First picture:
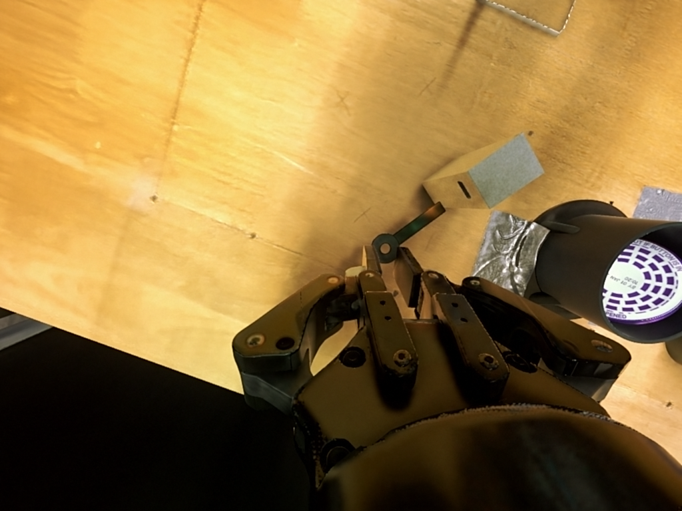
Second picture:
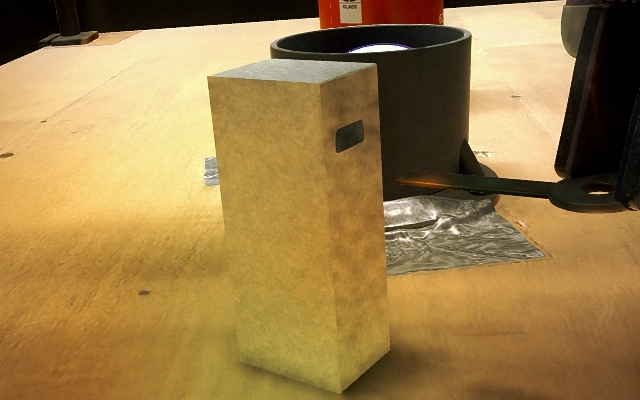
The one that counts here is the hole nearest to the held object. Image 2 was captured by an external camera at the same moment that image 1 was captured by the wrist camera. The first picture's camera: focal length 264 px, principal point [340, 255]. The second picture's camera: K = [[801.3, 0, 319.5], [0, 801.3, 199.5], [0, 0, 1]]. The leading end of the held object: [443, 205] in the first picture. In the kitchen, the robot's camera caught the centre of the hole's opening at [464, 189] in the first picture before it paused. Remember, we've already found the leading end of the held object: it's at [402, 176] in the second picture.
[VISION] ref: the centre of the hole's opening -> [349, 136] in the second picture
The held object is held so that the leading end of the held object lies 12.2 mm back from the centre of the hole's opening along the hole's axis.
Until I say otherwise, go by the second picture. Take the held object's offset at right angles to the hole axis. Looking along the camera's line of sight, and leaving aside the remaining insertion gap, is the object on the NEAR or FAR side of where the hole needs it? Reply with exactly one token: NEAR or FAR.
FAR
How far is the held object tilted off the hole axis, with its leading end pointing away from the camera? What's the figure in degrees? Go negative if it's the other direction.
0
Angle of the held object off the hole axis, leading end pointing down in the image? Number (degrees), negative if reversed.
3
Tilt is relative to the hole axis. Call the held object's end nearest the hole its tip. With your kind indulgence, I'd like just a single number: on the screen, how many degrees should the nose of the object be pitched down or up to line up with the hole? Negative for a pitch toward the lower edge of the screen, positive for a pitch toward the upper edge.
+3°
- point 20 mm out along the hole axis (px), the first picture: [435, 209]
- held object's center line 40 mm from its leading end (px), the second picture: [573, 189]
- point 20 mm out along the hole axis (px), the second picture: [425, 144]
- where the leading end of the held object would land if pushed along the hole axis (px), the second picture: [358, 170]
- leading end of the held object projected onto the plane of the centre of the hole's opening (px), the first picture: [459, 194]
